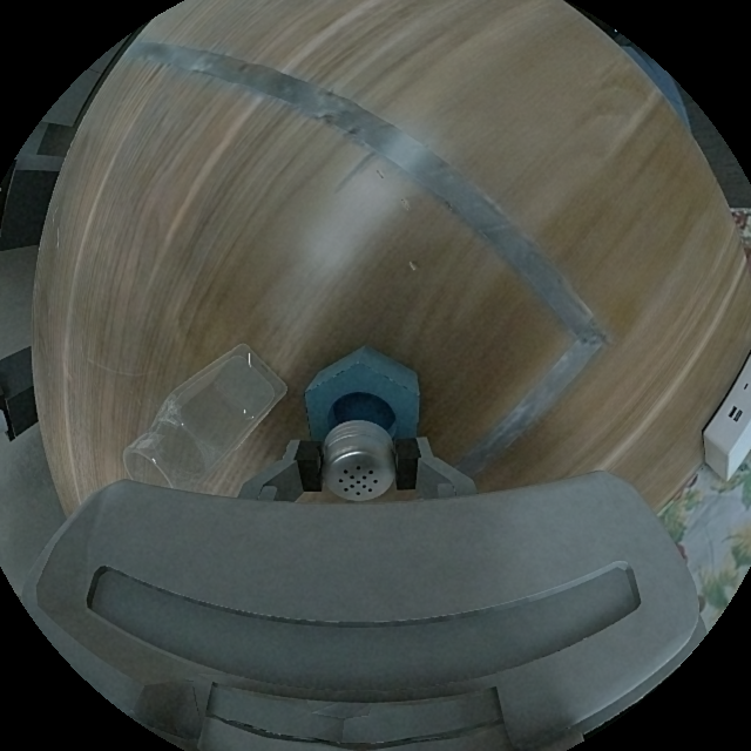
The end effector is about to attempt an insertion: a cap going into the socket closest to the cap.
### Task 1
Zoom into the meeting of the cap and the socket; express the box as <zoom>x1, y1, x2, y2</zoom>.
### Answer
<zoom>300, 360, 440, 500</zoom>
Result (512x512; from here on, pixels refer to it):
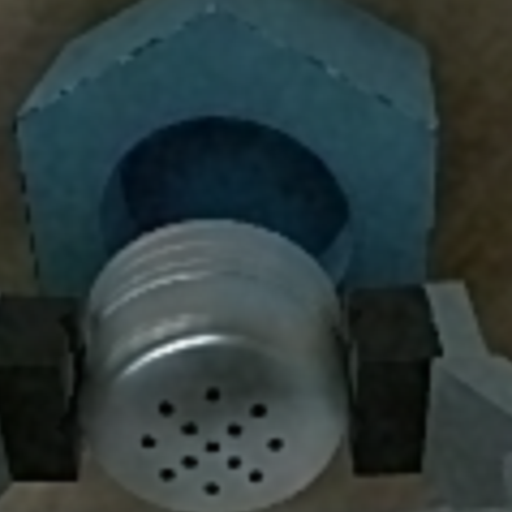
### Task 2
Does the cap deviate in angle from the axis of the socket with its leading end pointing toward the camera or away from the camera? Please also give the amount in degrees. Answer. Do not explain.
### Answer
2.0° away
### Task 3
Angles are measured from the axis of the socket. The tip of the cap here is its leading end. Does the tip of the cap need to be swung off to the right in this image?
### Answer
Yes.
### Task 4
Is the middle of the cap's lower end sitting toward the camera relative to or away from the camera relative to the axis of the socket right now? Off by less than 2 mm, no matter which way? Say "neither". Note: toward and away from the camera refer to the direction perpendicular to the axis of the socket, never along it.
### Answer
Away
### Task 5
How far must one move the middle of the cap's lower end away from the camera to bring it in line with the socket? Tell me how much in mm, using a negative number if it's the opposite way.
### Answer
-9
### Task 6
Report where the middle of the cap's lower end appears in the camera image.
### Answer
[213, 330]
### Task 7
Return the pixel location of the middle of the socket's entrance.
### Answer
[224, 232]
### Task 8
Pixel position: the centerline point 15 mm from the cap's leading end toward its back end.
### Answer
[212, 404]
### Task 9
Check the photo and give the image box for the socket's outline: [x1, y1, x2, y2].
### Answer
[100, 116, 353, 335]
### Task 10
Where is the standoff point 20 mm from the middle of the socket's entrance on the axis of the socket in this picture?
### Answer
[203, 320]
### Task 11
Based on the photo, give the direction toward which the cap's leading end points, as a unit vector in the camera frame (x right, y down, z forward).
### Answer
[-0.04, -0.36, 0.93]
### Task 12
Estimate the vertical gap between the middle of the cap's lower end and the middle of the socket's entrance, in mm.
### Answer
10
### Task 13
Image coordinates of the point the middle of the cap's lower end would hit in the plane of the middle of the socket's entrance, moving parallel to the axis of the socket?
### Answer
[223, 286]
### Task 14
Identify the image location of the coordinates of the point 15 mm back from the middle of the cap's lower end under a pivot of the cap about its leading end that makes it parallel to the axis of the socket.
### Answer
[197, 405]
